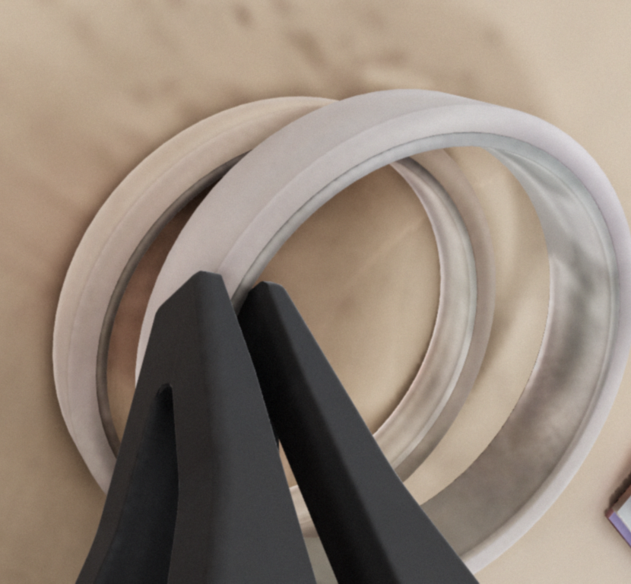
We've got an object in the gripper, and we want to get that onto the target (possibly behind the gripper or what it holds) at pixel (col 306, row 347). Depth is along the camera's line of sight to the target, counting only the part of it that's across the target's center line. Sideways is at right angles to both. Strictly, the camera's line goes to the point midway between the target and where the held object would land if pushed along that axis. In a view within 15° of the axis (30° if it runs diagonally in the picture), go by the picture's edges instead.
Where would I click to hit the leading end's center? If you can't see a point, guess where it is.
(379, 346)
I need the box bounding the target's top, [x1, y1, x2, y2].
[66, 106, 496, 554]
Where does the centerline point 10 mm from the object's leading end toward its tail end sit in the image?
(410, 368)
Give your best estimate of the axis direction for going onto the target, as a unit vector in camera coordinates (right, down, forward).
[-0.45, -0.34, 0.82]
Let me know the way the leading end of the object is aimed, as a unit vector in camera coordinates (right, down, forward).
[-0.45, -0.33, 0.83]
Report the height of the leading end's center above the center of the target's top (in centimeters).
0.4
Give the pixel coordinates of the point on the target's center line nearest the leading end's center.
(318, 357)
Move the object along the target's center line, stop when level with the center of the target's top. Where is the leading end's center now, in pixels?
(366, 337)
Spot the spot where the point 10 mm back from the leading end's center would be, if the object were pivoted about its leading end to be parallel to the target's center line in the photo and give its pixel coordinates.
(410, 368)
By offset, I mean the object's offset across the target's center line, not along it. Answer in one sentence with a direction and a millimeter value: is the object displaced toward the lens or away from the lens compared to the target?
It is displaced 10 mm away from the lens.
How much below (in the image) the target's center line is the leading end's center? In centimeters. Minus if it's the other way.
-0.8
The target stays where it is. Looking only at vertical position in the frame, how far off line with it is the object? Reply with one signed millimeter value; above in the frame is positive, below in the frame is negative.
+8 mm
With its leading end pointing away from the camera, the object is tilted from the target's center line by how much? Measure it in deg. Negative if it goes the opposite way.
1
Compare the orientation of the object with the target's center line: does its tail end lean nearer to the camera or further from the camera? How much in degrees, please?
1 deg nearer
